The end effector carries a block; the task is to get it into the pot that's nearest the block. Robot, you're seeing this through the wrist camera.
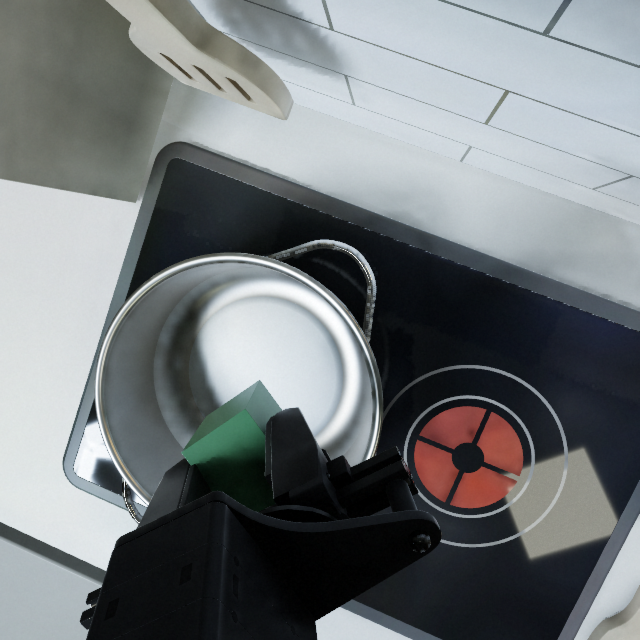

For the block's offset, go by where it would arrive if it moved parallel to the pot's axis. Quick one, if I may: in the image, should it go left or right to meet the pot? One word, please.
left

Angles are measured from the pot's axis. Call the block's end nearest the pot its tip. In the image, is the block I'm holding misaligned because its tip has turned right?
No

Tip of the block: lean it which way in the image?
Right

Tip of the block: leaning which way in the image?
Left

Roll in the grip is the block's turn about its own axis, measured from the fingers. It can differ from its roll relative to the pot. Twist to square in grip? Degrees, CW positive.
+8°

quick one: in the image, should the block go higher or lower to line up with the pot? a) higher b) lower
a

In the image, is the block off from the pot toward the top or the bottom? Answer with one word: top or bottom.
bottom
